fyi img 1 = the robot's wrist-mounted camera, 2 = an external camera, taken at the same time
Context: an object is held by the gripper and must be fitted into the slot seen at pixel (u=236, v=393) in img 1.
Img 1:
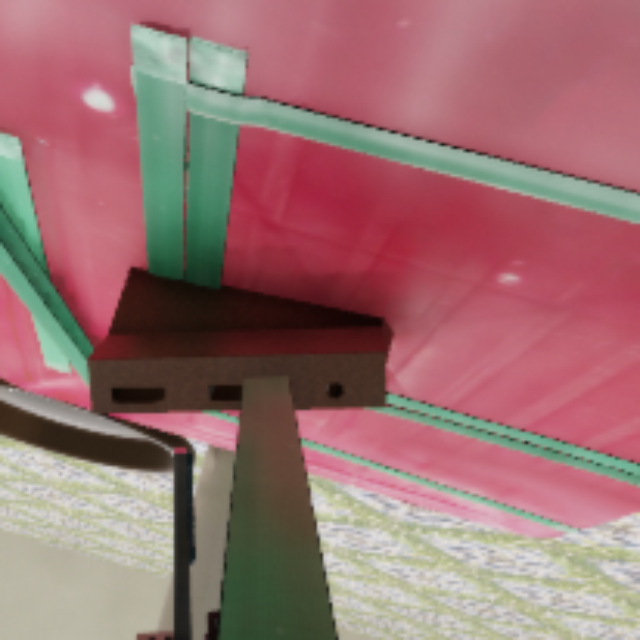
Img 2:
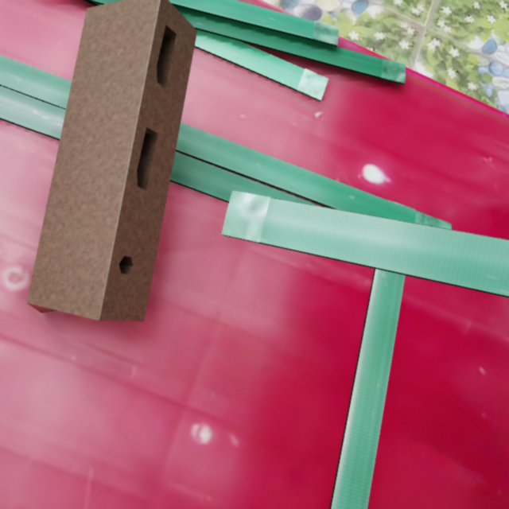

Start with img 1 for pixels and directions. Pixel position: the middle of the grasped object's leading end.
[266, 379]

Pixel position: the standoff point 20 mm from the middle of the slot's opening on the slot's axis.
[230, 410]

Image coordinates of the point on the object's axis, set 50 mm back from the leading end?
[267, 405]

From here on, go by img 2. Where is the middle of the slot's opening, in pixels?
[146, 158]

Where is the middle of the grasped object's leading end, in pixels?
[227, 212]

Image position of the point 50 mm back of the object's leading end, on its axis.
[376, 242]

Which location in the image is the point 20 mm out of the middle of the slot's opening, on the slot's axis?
[193, 159]

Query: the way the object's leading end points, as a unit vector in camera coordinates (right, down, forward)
[-0.92, -0.21, 0.33]

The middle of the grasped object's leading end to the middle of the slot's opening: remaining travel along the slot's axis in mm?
27.3 mm

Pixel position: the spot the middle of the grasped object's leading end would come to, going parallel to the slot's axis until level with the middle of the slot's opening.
[163, 207]

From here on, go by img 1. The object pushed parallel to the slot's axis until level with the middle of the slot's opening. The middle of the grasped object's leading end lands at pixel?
[271, 357]

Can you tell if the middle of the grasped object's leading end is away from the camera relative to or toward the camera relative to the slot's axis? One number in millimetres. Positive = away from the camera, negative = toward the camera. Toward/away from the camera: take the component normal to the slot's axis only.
-17.3

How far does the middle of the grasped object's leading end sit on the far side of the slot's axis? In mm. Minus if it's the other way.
-17.3

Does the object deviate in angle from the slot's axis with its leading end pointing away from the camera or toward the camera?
away

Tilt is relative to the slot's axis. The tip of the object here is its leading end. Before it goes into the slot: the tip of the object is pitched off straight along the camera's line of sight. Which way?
Away from the lens

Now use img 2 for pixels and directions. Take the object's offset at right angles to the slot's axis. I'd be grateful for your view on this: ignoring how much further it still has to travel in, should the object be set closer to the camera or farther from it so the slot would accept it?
closer

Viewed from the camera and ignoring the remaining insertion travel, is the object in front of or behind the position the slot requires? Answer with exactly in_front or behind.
behind
